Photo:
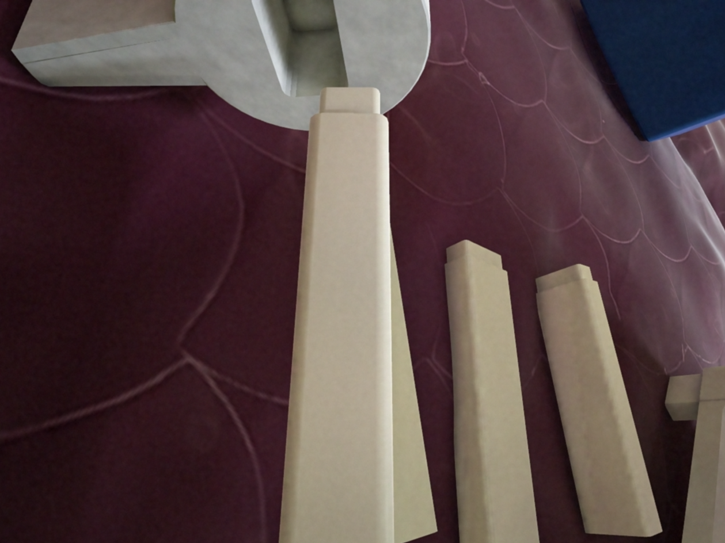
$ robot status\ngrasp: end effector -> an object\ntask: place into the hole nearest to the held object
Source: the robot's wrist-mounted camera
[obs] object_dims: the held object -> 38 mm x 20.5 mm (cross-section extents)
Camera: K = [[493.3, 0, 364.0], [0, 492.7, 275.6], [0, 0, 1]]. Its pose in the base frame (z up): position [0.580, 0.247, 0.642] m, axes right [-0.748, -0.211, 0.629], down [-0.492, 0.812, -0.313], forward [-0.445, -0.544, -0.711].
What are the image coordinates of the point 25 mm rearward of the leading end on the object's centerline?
(349, 201)
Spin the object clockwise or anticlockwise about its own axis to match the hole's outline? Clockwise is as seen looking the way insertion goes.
Anticlockwise
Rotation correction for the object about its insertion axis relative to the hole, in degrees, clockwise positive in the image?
-5.9
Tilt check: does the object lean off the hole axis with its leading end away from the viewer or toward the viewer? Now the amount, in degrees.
0.6 degrees away
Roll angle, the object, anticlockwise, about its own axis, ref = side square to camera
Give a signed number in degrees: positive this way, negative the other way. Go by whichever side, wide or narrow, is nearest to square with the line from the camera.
2.8
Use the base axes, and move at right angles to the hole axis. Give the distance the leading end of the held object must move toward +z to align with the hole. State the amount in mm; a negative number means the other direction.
-5.9
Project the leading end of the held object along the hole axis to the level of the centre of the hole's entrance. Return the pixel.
(353, 60)
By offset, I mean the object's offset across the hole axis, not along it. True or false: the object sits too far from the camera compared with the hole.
True
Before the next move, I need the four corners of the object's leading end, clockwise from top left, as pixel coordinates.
(319, 87), (380, 87), (377, 165), (328, 165)
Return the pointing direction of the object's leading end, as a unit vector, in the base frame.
[0.25, -0.97, -0.01]
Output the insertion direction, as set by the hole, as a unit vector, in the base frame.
[0.26, -0.97, 0.00]
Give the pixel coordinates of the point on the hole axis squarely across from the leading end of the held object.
(298, 118)
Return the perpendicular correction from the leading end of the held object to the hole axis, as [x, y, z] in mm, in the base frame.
[14.4, 3.8, -5.9]
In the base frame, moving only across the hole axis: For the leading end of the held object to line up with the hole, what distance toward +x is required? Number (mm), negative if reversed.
14.4
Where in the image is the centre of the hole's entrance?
(304, 47)
